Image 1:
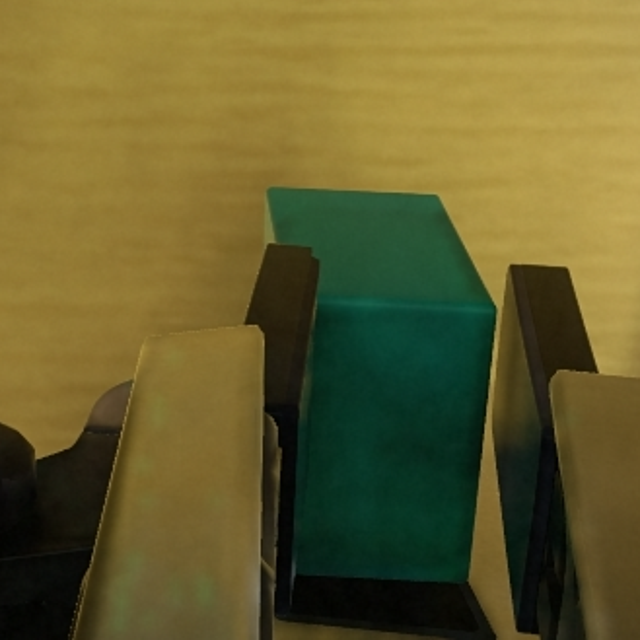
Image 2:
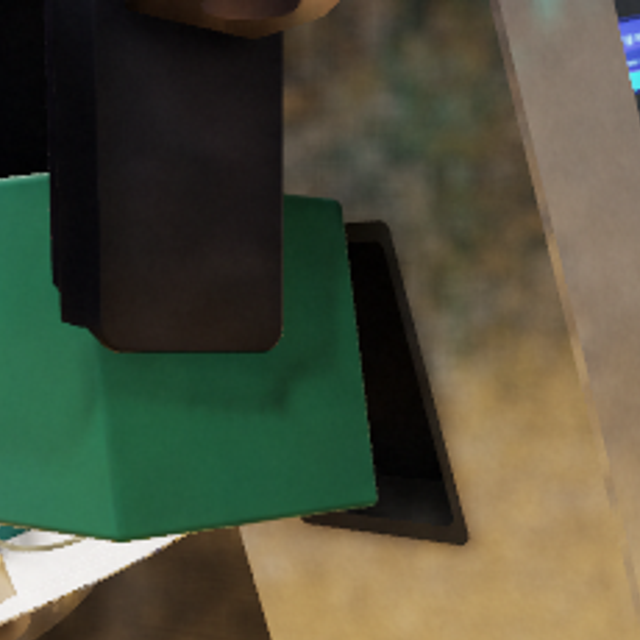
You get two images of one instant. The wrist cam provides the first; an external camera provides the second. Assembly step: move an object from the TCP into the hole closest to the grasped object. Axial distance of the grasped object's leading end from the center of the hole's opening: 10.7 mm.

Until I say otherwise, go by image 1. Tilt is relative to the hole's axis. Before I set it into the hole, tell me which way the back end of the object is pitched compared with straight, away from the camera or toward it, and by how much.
Toward the camera by 14°
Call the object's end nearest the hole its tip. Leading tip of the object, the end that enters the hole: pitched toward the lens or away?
Away
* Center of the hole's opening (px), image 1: [362, 561]
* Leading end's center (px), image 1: [353, 498]
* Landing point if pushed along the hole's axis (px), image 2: [347, 331]
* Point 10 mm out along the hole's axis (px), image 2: [280, 405]
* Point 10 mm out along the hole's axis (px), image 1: [370, 486]
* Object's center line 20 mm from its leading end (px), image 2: [142, 348]
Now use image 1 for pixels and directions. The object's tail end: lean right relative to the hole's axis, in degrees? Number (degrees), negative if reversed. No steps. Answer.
-3
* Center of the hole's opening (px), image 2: [340, 383]
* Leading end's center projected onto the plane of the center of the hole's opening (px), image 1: [345, 580]
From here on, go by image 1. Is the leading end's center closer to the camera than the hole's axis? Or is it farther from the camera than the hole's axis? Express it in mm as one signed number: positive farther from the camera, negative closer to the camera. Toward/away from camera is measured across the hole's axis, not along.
-6.0
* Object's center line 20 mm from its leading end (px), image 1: [358, 354]
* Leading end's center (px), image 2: [281, 352]
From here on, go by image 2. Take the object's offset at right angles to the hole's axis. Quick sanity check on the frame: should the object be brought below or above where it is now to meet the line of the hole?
Below
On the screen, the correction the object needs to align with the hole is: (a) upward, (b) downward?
(b) downward
